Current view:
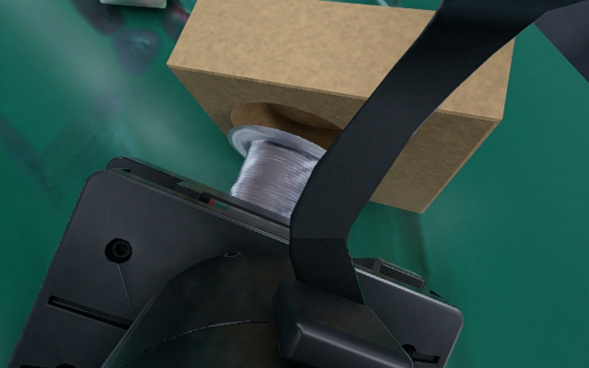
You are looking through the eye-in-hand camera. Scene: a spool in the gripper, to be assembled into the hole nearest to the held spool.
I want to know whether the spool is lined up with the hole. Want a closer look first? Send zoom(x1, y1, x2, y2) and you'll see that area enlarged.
zoom(170, 30, 440, 300)
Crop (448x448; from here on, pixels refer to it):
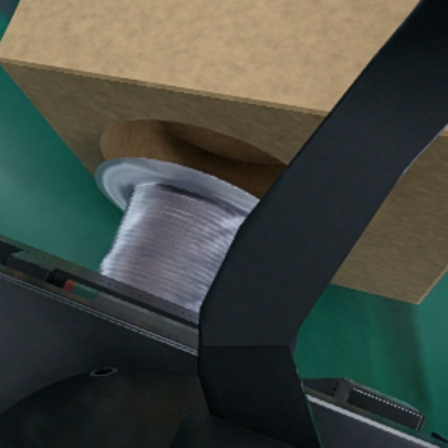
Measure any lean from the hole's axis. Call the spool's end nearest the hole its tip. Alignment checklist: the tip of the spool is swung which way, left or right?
right
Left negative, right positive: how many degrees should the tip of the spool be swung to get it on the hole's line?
-3°
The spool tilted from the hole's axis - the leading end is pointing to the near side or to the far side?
Far side
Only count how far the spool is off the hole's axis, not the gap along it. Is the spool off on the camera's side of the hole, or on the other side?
the other side
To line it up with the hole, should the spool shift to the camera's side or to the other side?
the camera's side
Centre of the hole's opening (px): [206, 182]
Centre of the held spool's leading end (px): [194, 212]
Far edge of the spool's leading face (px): [184, 242]
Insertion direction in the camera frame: [0.30, -0.92, 0.25]
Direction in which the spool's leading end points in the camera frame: [0.34, -0.90, 0.28]
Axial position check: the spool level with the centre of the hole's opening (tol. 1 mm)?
No
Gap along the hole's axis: 7 mm
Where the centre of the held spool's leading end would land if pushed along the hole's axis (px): [201, 193]
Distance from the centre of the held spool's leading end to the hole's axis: 11 mm
